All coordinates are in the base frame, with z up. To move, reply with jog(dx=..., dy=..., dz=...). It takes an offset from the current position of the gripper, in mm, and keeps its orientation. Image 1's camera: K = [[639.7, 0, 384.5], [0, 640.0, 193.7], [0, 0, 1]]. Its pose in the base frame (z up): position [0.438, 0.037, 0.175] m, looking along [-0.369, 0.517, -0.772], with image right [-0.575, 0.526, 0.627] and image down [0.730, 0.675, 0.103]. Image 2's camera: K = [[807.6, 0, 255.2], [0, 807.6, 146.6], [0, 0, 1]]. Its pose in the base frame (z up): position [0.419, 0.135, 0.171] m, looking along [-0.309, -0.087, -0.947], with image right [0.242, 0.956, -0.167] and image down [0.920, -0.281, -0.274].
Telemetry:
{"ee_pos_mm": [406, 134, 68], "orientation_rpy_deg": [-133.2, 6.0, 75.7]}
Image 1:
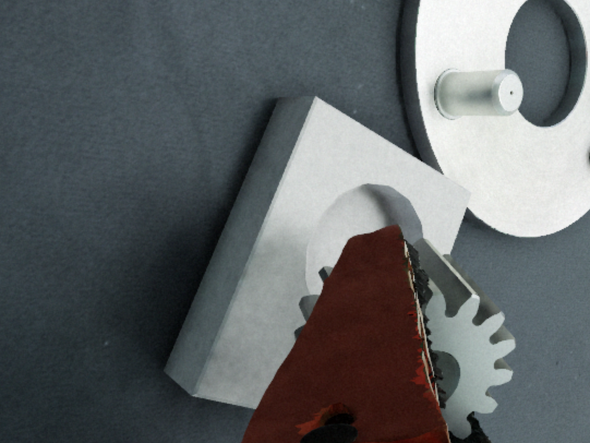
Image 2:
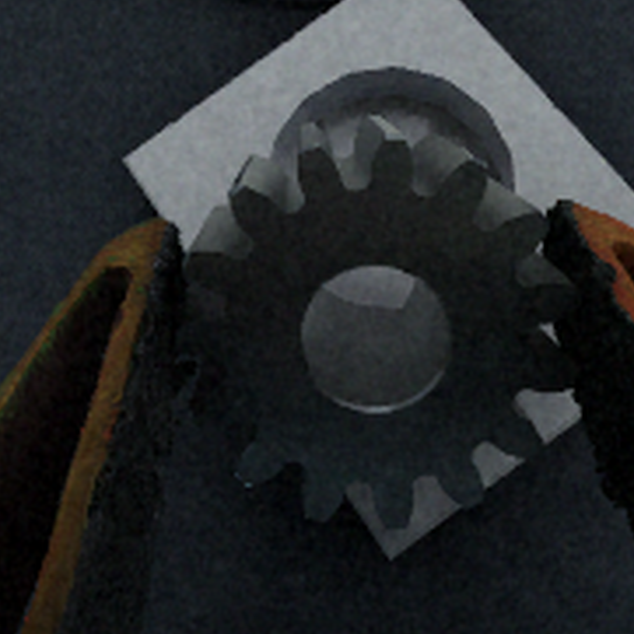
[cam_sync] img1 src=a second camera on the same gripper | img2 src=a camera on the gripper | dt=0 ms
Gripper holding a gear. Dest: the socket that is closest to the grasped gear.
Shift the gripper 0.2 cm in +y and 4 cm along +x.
jog(dx=40, dy=2, dz=0)
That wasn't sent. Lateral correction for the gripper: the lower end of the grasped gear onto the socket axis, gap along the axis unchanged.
jog(dx=-18, dy=9, dz=0)
